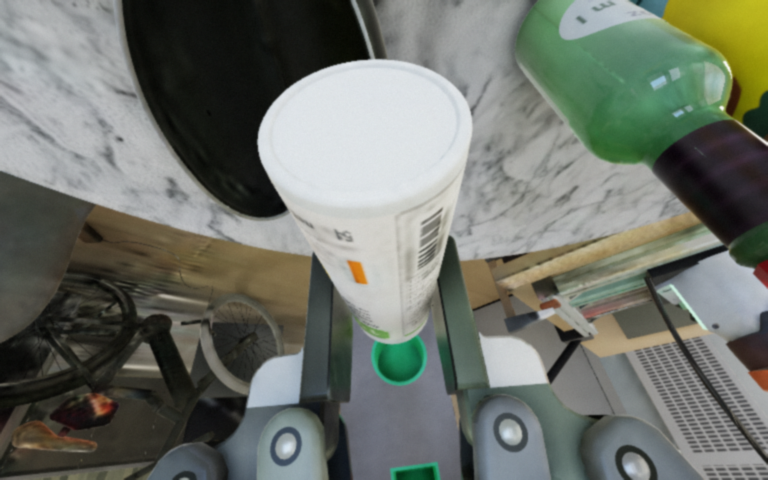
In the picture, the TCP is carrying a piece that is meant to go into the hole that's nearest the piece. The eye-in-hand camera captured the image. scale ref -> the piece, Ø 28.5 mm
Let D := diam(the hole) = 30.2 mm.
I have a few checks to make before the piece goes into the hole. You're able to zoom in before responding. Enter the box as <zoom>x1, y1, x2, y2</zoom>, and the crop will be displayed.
<zoom>120, 0, 570, 450</zoom>
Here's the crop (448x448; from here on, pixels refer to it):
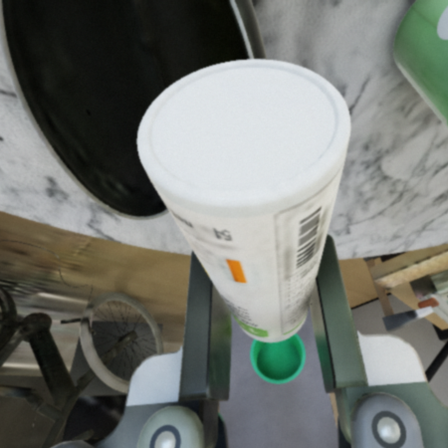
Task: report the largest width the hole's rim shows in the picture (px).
52 px
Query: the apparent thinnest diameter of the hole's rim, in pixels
49 px
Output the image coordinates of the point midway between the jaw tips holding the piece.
(264, 254)
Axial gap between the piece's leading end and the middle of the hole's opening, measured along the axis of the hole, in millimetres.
Can't tell exactly when looking along the axis: probably 68 to 88 mm. A side view would settle it.
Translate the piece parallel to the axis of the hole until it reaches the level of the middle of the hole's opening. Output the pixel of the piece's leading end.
(277, 353)
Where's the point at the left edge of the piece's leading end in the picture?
(233, 304)
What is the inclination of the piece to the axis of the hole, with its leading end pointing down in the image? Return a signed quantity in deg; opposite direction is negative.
-5
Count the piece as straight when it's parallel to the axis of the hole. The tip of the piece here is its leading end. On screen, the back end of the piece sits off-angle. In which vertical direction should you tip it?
Up
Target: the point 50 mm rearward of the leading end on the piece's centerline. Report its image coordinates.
(260, 239)
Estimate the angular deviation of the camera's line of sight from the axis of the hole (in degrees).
13°
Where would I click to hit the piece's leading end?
(270, 303)
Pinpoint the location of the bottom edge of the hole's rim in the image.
(278, 380)
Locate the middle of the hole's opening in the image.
(277, 353)
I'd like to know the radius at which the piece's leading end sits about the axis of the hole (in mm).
1 mm
